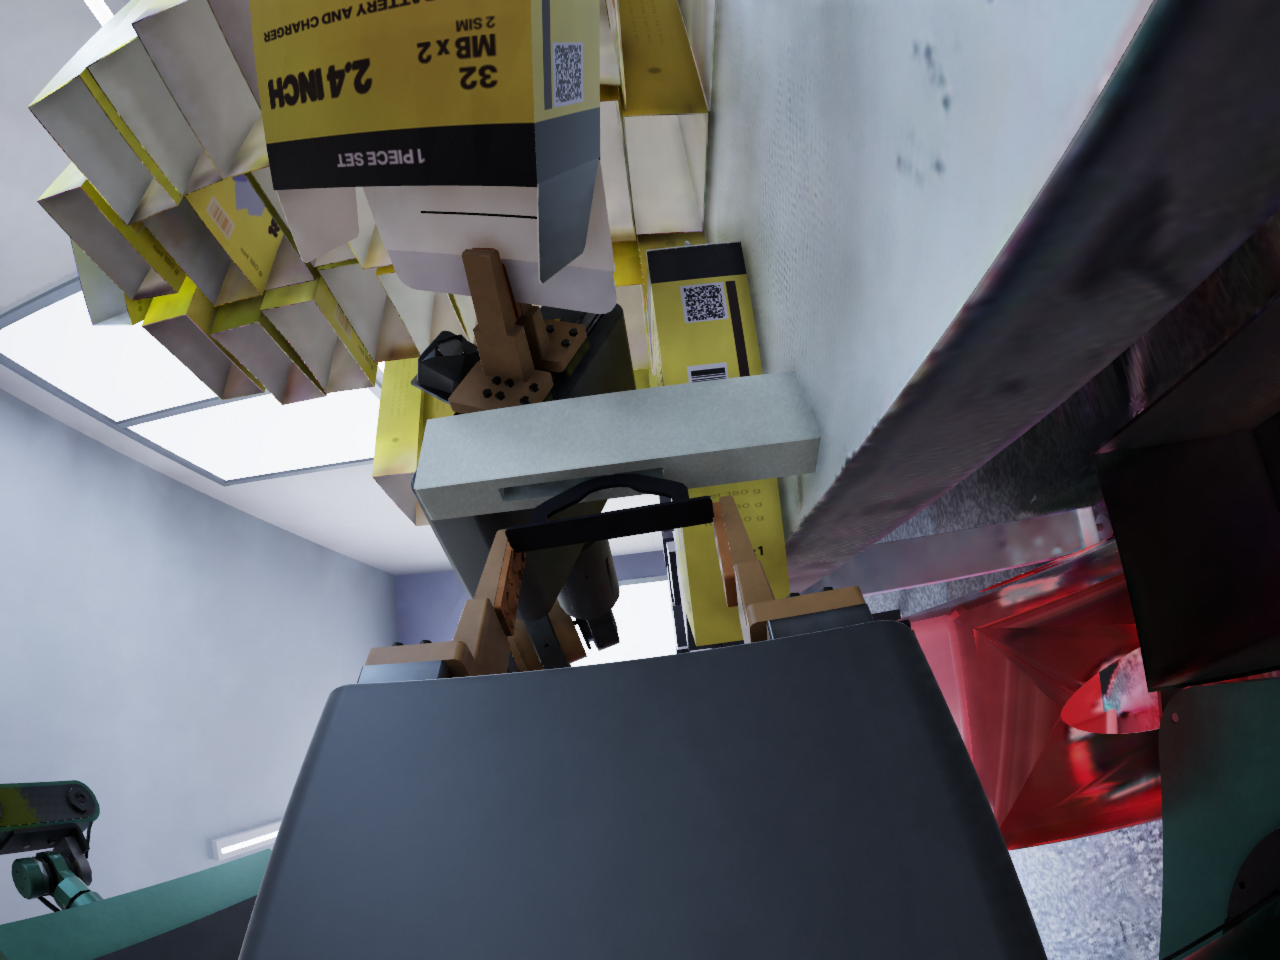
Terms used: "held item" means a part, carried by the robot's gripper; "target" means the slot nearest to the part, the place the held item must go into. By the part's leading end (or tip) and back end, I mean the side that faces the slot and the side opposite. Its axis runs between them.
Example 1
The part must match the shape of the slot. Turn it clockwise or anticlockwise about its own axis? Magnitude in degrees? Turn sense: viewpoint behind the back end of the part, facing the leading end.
clockwise, 3 degrees
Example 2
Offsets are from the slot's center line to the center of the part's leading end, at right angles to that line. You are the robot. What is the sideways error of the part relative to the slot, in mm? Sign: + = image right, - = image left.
+9.3 mm
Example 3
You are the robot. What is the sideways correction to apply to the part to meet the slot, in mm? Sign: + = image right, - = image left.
-9.3 mm
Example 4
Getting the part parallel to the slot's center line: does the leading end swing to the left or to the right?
left
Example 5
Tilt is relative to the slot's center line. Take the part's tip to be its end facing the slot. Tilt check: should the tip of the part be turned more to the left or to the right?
left
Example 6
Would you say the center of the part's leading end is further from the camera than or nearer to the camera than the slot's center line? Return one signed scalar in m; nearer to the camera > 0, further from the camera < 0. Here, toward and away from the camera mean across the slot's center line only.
0.0049
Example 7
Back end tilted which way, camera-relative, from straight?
Toward the camera.
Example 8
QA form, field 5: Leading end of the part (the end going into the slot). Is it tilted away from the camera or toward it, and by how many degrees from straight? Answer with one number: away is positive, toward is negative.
12°
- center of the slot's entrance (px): (581, 485)
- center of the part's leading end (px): (608, 476)
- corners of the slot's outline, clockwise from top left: (497, 488), (662, 467), (664, 481), (503, 501)
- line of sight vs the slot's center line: 50 degrees
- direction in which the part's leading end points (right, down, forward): [-0.04, -0.61, 0.79]
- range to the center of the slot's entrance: 21.8 cm
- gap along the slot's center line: 0.0012 m
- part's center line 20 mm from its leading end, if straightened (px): (611, 525)
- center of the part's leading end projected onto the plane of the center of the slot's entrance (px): (608, 474)
